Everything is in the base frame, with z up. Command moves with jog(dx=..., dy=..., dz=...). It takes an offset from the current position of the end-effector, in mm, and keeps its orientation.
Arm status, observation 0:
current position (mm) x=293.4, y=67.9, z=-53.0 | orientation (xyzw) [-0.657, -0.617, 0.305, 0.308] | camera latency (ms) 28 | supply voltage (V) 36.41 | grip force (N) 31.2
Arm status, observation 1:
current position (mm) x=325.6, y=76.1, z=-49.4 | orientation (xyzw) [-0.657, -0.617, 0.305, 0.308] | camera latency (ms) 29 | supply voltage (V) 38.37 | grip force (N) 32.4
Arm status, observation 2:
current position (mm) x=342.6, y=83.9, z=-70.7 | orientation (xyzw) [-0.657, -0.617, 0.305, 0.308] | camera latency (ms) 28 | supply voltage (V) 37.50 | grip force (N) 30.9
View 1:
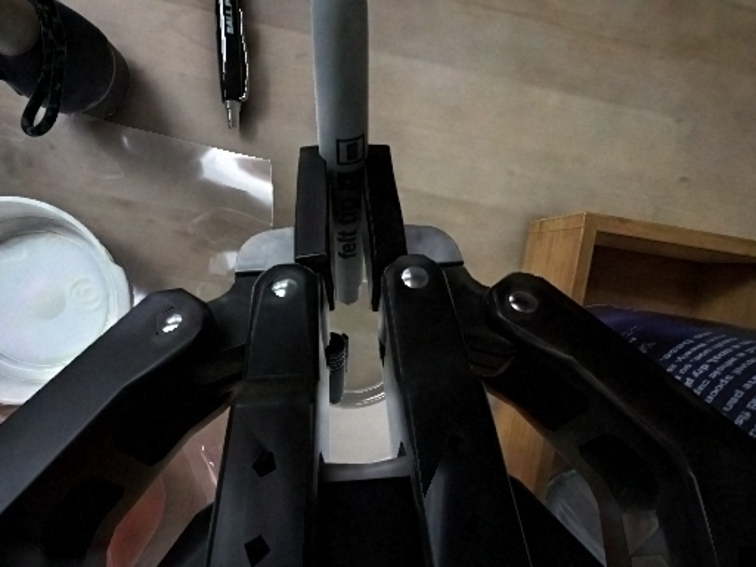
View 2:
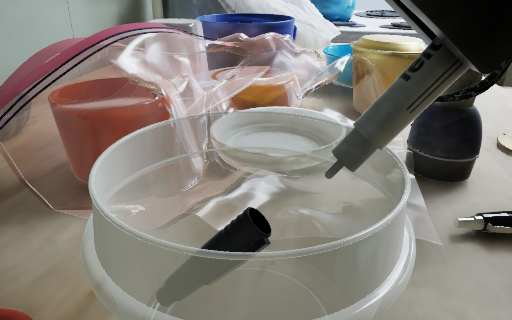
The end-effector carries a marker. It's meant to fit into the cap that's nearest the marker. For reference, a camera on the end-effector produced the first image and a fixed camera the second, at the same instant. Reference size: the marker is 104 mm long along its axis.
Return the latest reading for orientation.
[-0.657, -0.617, 0.305, 0.308]
